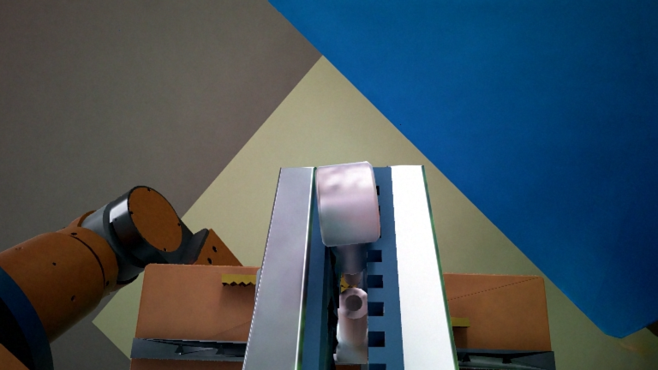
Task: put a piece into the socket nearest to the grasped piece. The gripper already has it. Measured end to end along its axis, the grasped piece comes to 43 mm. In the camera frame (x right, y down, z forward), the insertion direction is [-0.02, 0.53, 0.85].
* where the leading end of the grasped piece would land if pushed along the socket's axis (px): (351, 283)

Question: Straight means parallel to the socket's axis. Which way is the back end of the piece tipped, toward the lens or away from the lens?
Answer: Toward the lens

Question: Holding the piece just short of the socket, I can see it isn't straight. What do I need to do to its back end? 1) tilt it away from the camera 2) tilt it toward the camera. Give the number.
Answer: 1
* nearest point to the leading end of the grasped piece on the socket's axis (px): (354, 297)
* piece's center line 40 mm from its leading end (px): (346, 197)
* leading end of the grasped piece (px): (352, 277)

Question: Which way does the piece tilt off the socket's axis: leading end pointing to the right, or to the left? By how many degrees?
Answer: right, 3°

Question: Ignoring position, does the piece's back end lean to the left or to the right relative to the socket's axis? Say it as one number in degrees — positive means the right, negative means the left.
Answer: -3
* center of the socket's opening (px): (353, 303)

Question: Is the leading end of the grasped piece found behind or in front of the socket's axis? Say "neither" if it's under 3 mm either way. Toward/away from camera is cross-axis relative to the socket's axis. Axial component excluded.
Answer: behind

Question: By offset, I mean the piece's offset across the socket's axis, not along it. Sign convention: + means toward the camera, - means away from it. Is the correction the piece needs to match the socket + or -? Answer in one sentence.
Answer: The correction is +.
